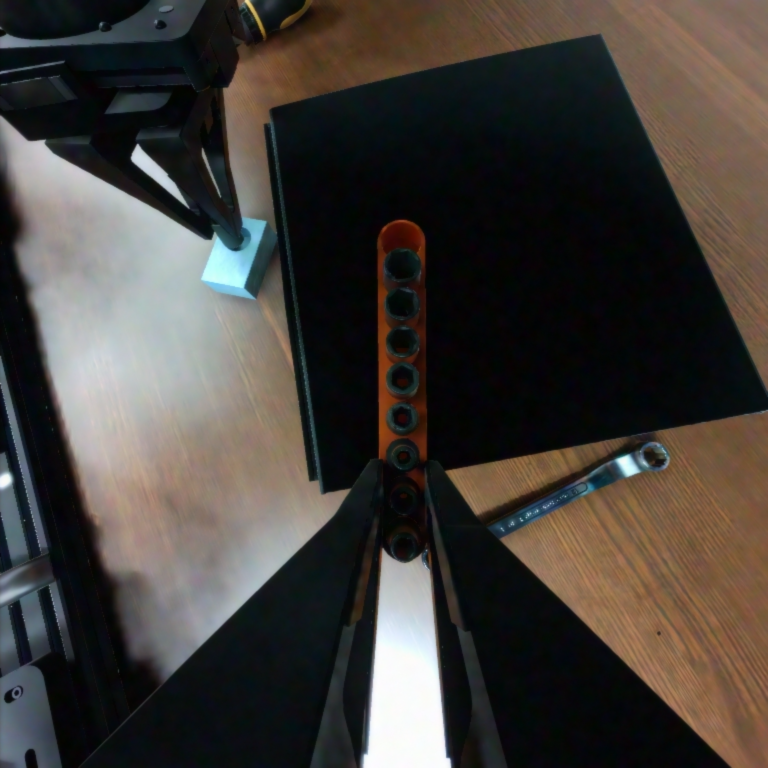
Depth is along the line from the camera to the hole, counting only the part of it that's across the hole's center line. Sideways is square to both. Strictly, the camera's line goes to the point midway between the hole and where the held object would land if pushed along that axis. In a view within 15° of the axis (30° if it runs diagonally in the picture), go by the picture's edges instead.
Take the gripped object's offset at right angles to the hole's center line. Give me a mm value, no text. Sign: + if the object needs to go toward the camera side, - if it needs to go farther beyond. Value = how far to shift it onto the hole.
-4.0

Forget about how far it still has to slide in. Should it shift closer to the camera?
No

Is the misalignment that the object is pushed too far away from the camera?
No

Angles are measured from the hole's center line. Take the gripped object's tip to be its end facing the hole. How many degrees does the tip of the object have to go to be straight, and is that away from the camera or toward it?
9°, away from the camera

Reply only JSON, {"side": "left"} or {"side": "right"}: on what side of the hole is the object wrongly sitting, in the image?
{"side": "left"}

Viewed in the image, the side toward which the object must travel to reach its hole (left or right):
Right

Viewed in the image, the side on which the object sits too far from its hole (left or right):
Left

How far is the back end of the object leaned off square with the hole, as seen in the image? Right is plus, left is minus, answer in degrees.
8°

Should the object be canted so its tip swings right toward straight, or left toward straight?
Right

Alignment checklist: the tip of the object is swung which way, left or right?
left
